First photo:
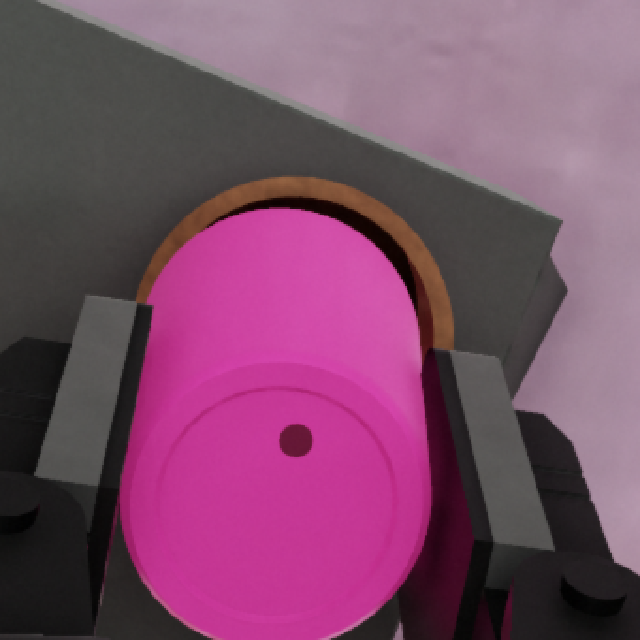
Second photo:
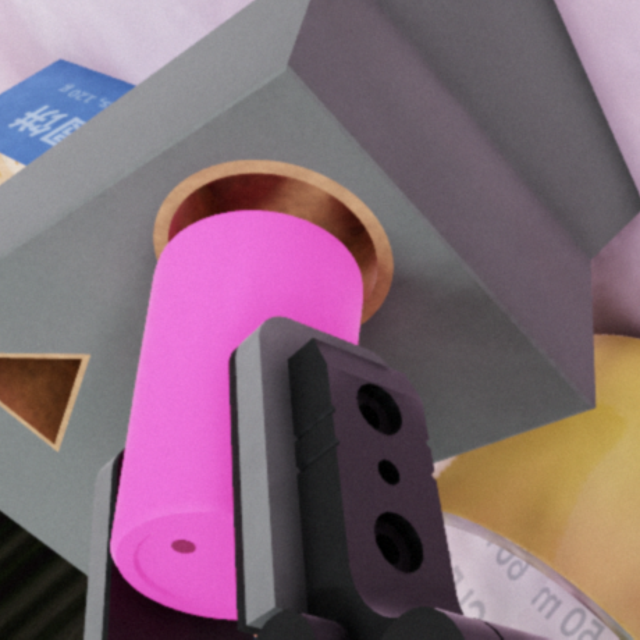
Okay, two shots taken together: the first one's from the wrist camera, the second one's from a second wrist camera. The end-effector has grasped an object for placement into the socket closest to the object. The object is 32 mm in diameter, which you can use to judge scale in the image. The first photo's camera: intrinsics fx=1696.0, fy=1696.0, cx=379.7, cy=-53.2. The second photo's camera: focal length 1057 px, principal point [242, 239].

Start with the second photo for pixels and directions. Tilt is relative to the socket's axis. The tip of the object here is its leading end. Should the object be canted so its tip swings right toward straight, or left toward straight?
Right
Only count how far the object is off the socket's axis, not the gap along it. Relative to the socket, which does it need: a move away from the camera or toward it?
toward
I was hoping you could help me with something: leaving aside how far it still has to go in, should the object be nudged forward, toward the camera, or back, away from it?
forward
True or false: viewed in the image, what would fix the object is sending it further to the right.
True
